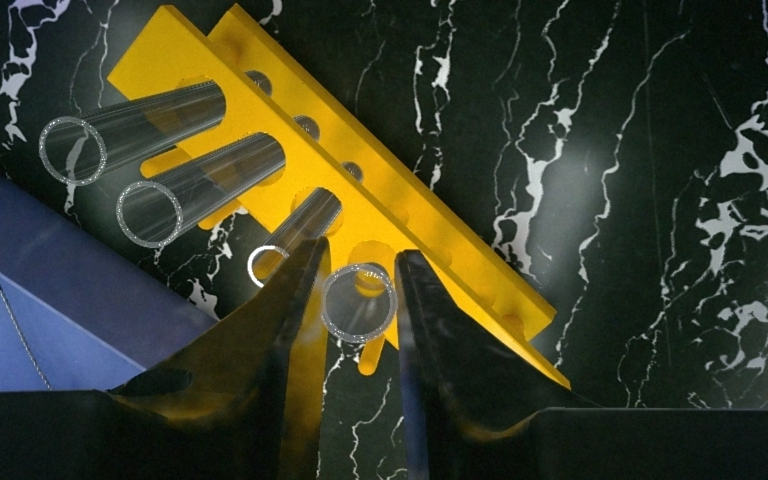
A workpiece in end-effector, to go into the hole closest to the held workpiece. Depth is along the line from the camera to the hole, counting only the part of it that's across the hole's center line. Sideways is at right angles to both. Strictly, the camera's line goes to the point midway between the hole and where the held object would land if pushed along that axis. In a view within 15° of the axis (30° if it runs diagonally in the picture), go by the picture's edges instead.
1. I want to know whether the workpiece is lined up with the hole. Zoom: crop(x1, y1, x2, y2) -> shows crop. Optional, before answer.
crop(270, 170, 460, 360)
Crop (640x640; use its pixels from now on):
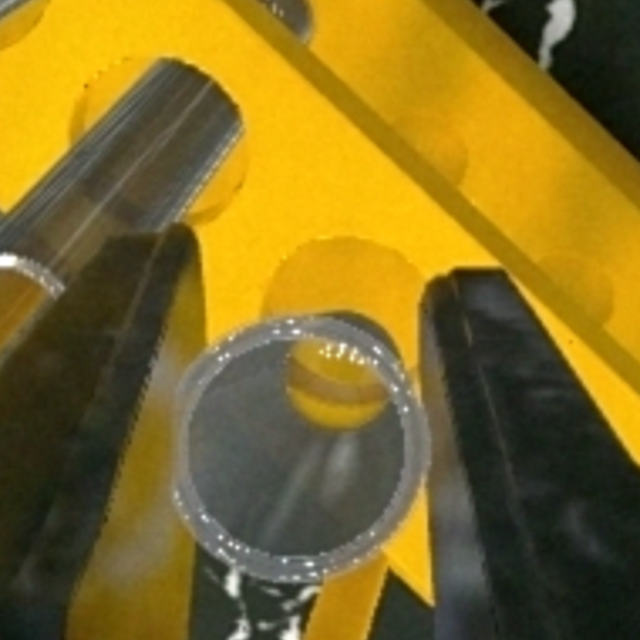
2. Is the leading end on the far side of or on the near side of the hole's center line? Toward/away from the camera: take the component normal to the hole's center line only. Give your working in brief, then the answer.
Leading end at (341, 372), hole at (347, 322)
Gap along the axis ≈ 3.5 mm
Pushed straight in, it lands at (345, 362)
Its miss has a component of 37.2 px to the far side
Scale that way ≈ 7.52 px/mm
Offset = 37.2 / 7.52 = 4.9 mm
Answer: Far side
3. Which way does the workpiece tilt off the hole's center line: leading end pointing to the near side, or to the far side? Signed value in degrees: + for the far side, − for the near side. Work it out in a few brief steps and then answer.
Leading end at (341, 372)
50 mm back along its center line: (332, 386)
If it were straight, that would be at (268, 544)
The difference has a component of 157.5 px to the near side
At about 9.0 px/mm, that's 157.5 / 9.0 = 17.5 mm
Its tail end leans asin(17.5 / 50) = 20° that way, so its leading end points to the far side
Answer: 20
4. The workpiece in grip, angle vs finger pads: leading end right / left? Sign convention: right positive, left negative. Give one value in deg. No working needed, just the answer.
0
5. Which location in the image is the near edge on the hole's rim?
(381, 244)
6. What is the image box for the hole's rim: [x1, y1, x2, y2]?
[259, 237, 436, 406]
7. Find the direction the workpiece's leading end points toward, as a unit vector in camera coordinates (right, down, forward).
[0.00, 0.03, 1.00]
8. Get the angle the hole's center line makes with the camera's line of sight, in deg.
21
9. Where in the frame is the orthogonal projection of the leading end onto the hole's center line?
(343, 332)
